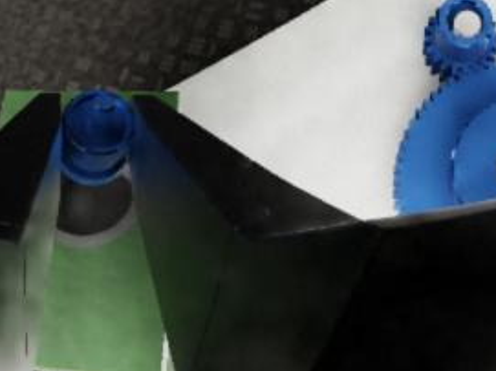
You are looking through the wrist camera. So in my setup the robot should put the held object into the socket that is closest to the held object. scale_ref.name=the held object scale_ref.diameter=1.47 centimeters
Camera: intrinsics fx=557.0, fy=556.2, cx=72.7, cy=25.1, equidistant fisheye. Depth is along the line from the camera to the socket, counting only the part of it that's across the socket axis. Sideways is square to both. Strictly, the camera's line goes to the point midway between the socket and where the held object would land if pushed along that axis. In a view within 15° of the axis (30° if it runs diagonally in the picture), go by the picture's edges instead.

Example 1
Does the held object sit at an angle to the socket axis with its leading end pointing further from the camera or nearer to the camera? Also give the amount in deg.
Further, 8 deg

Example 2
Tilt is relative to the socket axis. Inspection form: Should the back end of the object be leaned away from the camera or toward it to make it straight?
The back end should be leaned 8° away from the camera.

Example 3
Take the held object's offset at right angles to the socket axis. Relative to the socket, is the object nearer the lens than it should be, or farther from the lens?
Farther

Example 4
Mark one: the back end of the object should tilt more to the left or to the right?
left

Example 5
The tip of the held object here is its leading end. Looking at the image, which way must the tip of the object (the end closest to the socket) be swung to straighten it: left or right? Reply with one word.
right
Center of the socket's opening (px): [85, 189]
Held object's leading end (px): [91, 152]
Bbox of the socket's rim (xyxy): [38, 145, 134, 235]
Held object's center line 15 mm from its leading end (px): [99, 120]
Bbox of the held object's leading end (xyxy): [55, 121, 126, 186]
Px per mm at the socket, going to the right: 4.8
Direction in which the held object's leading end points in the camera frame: [-0.07, 0.59, 0.81]

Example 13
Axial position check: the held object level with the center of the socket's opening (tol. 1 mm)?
No
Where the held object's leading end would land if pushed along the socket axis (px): [95, 163]
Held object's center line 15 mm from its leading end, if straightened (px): [77, 118]
